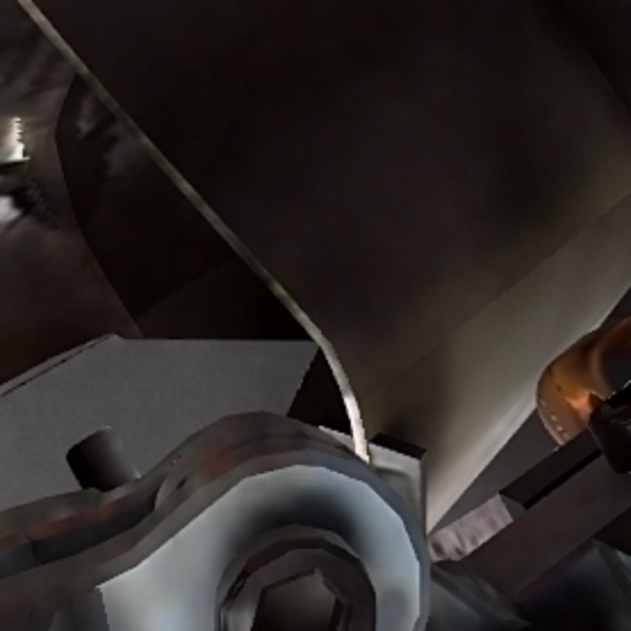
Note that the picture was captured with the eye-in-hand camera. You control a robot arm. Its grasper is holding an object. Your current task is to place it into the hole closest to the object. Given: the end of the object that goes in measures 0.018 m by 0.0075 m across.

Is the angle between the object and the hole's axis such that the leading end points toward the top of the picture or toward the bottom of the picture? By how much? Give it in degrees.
0.0°

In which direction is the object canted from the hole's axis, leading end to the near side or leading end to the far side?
Far side

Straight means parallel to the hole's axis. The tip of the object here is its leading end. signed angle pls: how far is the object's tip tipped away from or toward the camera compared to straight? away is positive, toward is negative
+7.1°

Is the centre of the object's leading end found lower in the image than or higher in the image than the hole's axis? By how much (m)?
0.0002 m lower

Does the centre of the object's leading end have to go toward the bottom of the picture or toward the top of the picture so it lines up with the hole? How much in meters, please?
0.0002 m up

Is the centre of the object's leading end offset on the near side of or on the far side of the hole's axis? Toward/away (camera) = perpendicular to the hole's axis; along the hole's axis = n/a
Near side

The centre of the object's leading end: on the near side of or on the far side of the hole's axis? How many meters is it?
0.0031 m to the near side

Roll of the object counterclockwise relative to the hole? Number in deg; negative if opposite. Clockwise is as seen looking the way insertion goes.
1.1

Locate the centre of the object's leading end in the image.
(559, 408)

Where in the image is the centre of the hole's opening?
(110, 479)

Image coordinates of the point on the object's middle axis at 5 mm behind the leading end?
(580, 405)

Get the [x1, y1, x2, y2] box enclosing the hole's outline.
[62, 422, 156, 539]

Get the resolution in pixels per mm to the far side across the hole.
4.2

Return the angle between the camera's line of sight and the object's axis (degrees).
33.4

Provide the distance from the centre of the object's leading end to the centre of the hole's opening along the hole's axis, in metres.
0.1727

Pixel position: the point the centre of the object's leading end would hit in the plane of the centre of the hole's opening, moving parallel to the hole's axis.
(97, 482)
